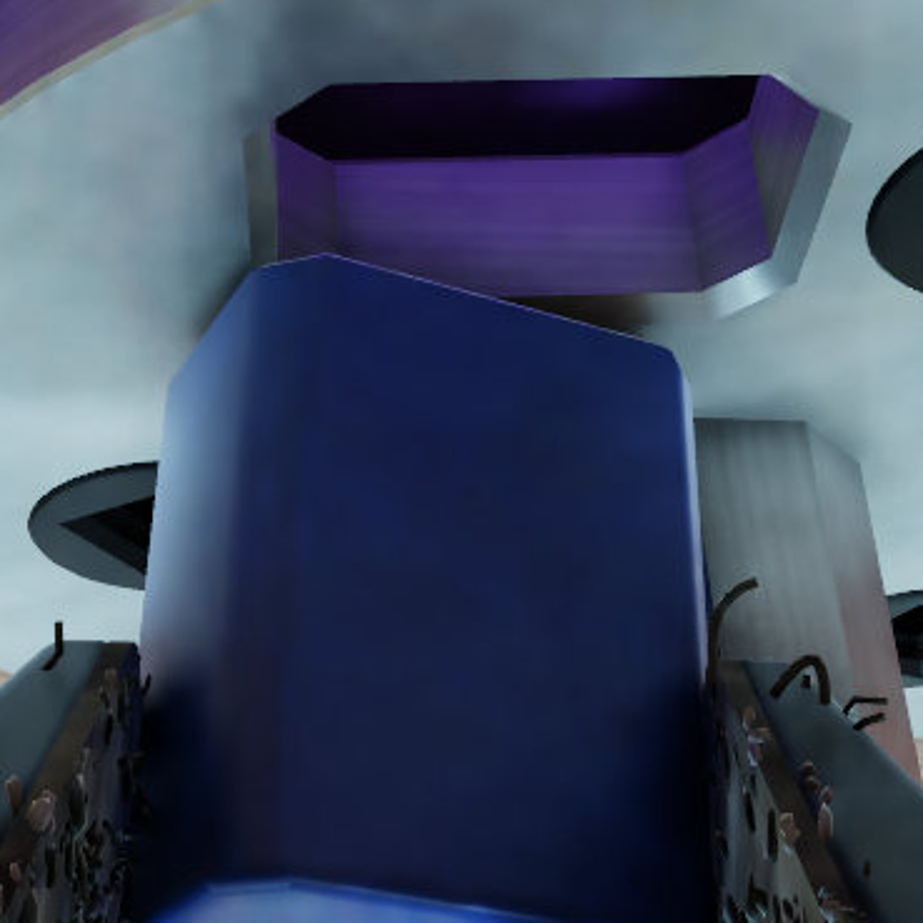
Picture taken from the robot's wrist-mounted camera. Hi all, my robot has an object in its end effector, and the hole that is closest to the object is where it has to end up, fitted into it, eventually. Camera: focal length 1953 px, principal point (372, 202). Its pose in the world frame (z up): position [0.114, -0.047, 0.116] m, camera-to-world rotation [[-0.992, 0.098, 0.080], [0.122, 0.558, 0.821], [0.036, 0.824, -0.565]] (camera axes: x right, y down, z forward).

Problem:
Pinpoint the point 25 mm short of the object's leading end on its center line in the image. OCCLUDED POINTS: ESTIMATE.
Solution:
(417, 818)

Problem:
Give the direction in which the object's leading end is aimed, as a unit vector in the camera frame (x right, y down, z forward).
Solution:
[0.04, -0.82, 0.58]

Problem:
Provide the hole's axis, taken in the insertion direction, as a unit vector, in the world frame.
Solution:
[0.00, 0.00, -1.00]

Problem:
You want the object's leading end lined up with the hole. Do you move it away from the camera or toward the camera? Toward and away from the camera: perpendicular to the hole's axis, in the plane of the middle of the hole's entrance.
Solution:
Toward

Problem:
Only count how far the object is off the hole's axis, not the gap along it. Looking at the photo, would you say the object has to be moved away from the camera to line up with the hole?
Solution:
No

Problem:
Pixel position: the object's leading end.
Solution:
(427, 371)

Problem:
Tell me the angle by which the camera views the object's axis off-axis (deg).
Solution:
60°

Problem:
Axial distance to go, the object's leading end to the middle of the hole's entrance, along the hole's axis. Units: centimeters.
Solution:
0.25 cm

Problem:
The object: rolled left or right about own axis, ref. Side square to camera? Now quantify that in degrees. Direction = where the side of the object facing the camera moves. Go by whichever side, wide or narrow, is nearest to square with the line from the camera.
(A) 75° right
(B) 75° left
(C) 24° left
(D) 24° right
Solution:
D

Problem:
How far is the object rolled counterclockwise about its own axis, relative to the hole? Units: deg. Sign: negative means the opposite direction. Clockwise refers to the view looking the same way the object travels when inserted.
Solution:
-23

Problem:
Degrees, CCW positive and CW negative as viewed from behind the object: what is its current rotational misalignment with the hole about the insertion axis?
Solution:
-23°

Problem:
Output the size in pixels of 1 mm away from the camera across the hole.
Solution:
10.7

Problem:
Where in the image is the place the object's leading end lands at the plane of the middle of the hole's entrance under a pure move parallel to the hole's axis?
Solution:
(425, 332)

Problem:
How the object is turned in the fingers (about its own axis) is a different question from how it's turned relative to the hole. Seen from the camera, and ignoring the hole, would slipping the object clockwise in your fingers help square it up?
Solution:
No

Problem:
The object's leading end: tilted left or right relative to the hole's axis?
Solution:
Right

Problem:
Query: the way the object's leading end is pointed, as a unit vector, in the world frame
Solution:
[-0.07, 0.02, -1.00]

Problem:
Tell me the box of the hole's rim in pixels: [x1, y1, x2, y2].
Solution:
[255, 82, 832, 326]

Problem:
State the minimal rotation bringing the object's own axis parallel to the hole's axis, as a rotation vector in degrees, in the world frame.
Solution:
[-1, -4, 0]

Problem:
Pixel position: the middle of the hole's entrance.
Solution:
(536, 215)

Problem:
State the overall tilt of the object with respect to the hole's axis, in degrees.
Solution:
4°
